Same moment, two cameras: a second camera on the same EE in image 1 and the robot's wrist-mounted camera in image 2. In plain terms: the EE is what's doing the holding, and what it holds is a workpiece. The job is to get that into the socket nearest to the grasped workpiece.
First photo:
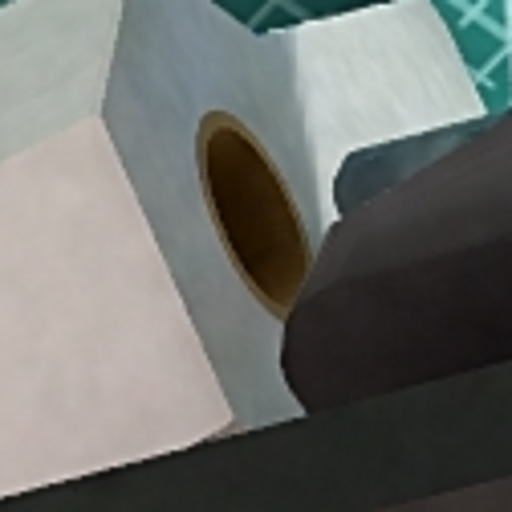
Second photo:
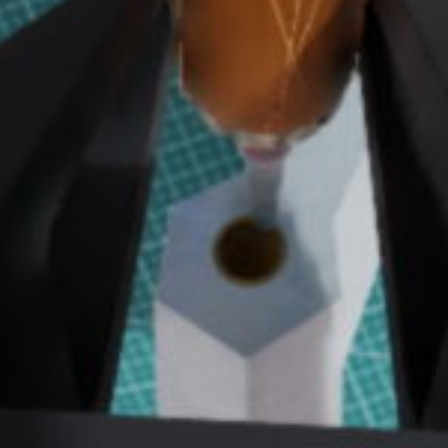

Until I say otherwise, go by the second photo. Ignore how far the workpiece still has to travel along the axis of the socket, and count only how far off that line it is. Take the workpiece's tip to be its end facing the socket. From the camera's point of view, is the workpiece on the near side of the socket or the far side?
The far side.

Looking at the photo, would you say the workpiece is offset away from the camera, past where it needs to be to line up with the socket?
Yes

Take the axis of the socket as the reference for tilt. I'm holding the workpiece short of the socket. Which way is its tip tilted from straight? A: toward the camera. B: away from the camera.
B
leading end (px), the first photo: (352, 195)
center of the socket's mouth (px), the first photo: (257, 216)
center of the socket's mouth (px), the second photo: (250, 248)
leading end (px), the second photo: (264, 216)
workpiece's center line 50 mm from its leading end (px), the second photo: (266, 77)
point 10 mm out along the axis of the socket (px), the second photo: (249, 208)
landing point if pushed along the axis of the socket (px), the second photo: (265, 239)
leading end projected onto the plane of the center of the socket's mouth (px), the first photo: (282, 231)

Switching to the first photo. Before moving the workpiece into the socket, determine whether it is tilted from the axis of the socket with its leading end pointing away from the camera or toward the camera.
away

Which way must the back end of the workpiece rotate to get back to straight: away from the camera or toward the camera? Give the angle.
Away from the camera, 18°
